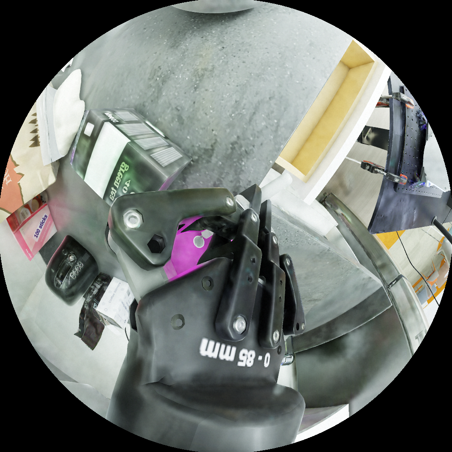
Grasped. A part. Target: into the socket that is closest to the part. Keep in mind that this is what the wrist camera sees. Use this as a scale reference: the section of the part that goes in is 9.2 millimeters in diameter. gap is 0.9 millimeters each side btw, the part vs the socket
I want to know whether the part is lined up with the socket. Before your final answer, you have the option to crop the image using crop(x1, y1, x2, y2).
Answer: crop(130, 200, 230, 300)
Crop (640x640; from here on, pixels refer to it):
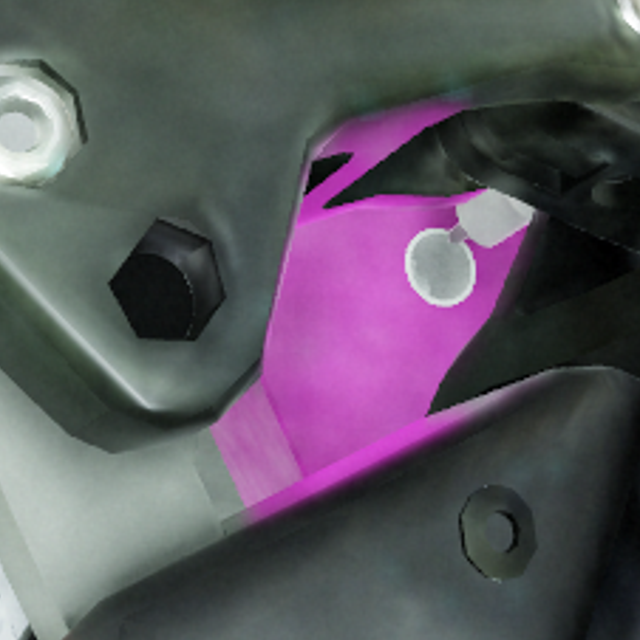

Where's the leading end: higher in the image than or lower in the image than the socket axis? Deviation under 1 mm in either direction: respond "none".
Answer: higher

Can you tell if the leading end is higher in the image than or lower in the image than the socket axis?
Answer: higher

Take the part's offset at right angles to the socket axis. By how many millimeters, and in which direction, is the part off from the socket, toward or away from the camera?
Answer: 2.5 mm away from the camera

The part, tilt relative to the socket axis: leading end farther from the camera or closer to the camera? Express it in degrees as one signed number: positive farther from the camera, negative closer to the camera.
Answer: -17

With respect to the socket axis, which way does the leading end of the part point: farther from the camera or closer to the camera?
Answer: closer

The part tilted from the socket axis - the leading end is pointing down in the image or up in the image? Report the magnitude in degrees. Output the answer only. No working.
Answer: 6 degrees down

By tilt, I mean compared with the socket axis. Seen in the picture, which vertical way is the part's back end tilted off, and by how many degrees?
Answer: Up, 6°
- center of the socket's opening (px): (441,266)
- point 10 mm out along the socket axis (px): (472,251)
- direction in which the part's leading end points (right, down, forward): [-0.73, 0.48, 0.48]
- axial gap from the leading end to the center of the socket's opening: 2.2 mm
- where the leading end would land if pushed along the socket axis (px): (443,243)
